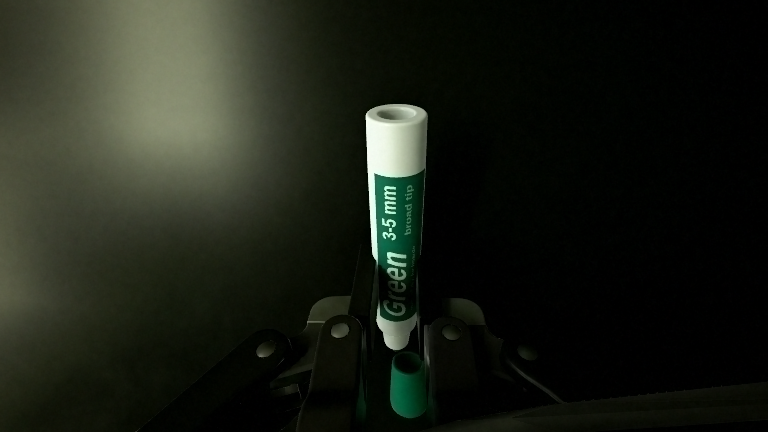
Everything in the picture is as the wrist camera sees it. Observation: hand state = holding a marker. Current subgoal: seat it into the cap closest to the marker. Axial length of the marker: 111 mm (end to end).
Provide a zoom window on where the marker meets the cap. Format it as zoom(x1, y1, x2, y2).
zoom(320, 250, 480, 410)
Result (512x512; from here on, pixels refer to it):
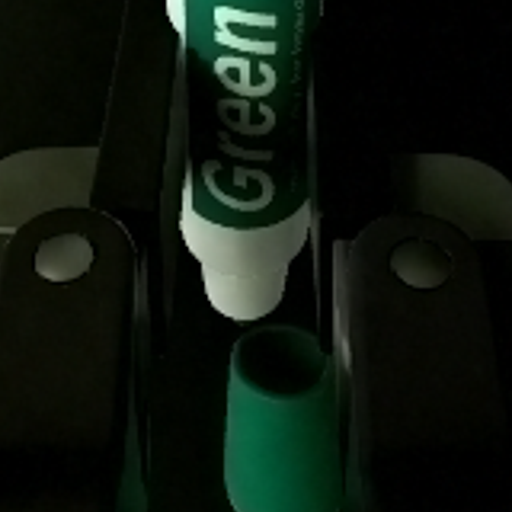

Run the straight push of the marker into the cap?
No. Tilt the marker's rear end 18 degrees away from the viewer, pivoting on its leading end. Shift the marker 5.7 mm to the right. Then slide it straight in.

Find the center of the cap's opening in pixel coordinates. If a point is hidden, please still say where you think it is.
[283, 358]

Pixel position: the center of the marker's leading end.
[244, 316]

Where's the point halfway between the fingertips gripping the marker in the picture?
[245, 40]

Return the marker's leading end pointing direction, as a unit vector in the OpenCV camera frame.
[0.02, 0.82, 0.58]

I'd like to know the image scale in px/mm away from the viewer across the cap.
4.8

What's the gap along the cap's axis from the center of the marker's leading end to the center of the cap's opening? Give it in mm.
7.2 mm

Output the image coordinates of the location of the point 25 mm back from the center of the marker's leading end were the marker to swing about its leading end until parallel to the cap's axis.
[244, 166]

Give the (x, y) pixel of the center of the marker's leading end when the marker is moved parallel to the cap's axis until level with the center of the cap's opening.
[244, 356]

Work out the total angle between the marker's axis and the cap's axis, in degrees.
18
